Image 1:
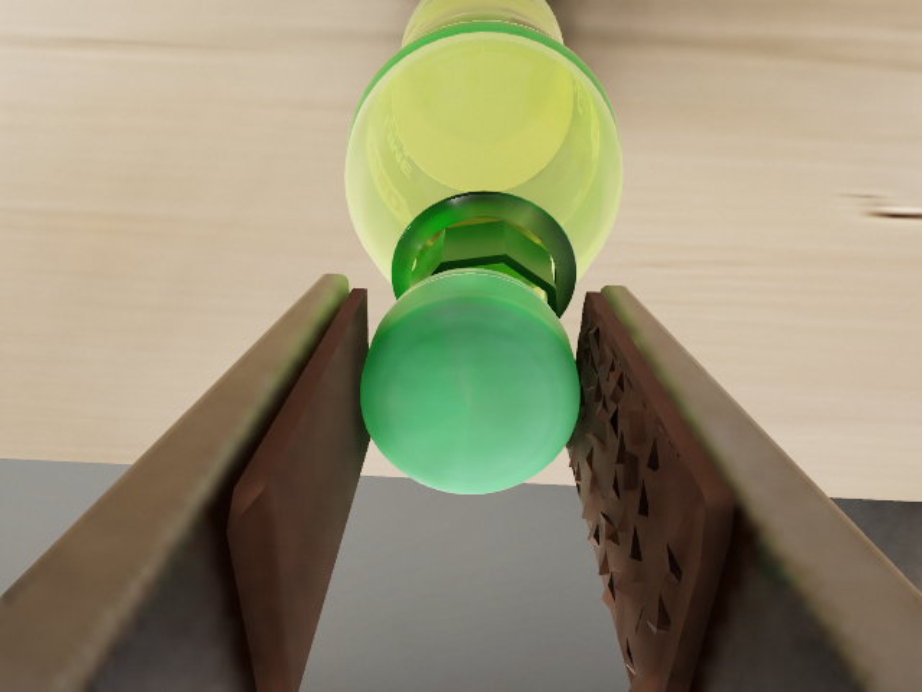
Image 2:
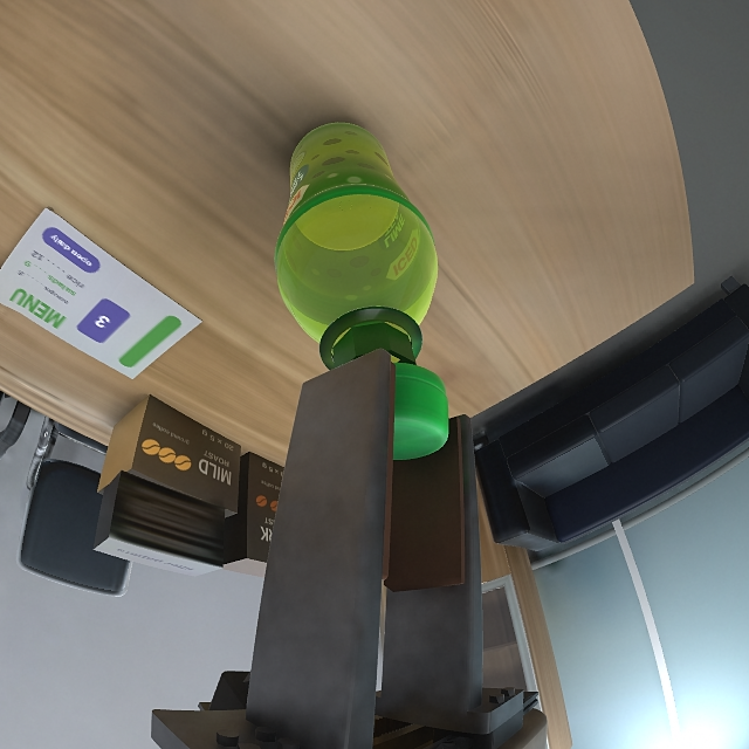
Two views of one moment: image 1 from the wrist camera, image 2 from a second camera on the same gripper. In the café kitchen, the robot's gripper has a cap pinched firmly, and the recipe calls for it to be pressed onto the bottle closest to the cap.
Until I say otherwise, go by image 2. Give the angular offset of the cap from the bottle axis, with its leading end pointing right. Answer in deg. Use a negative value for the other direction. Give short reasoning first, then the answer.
Leading end at [393, 391]
10 mm back along its center line: [392, 424]
If it were straight, that would be at [399, 421]
The difference has a component of 7.1 px left
At about 3.79 px/mm, that's 7.1 / 3.79 = 1.9 mm
Its back end leans asin(1.9 / 10) = 11° that way, so its leading end points right
So: 11
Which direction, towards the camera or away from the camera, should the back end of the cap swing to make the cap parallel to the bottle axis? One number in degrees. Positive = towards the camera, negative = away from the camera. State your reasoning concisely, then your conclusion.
If it were straight, the cap would be seen about 52° from end-on
It's seen about 60° from end-on
Its back end leans 60 - 52 = 8° away from the camera, so its leading end points towards the camera
So: 8
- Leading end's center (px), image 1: [470, 359]
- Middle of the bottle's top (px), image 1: [484, 322]
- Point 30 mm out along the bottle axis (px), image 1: [485, 466]
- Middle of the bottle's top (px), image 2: [377, 380]
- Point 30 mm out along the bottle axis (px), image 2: [394, 473]
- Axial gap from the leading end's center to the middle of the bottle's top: 5.3 mm
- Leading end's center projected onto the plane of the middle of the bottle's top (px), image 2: [390, 377]
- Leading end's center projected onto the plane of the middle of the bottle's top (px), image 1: [471, 339]
